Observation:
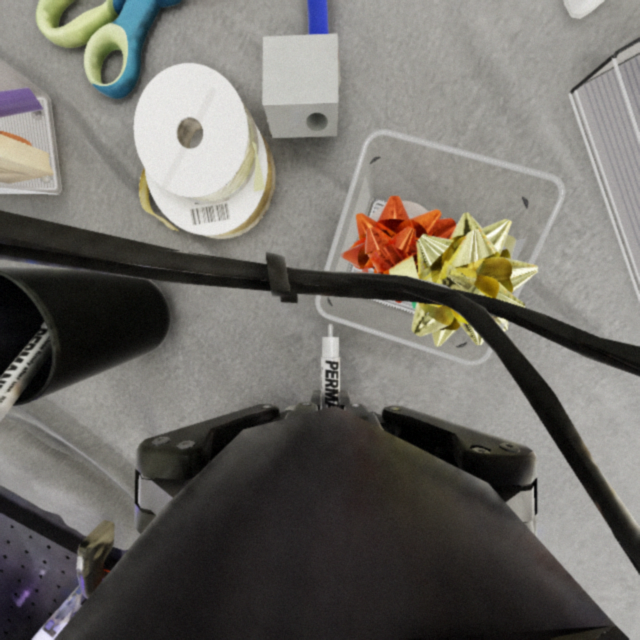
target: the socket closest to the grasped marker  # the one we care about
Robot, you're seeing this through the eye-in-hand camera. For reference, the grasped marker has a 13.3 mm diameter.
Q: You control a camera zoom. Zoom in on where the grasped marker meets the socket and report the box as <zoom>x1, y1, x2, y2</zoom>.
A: <zoom>150, 50, 500, 400</zoom>
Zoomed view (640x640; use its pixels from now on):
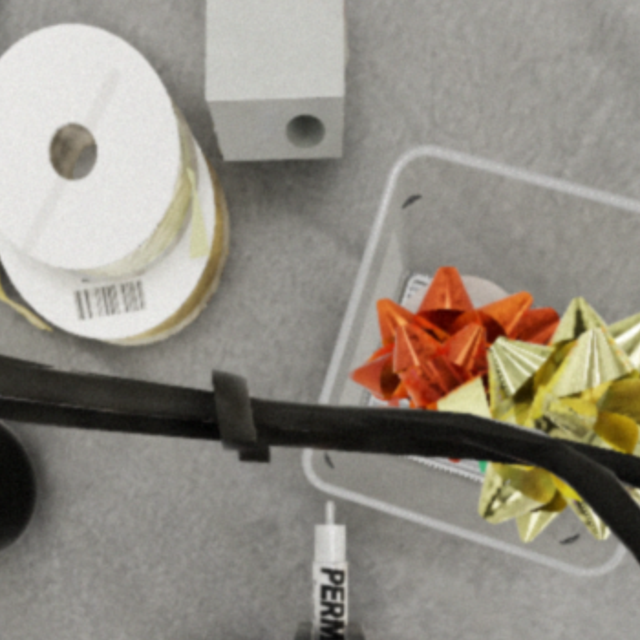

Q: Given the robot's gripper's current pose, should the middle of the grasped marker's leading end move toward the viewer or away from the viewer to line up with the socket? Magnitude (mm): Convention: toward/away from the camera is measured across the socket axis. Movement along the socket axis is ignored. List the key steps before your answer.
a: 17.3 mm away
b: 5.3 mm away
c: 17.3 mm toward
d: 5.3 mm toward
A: Leading end at [330, 500], socket at [305, 132]
Gap along the axis ≈ 128.8 mm
Pushed straight in, it lands at [326, 169]
Its miss has a component of 37.3 px away from the viewer
Scale that way ≈ 2.16 px/mm
Offset = 37.3 / 2.16 = 17.3 mm
Answer: c
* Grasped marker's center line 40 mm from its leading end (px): [329, 611]
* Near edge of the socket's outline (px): [304, 114]
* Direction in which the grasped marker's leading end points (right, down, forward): [0.01, -1.00, 0.08]
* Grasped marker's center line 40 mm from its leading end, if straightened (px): [331, 612]
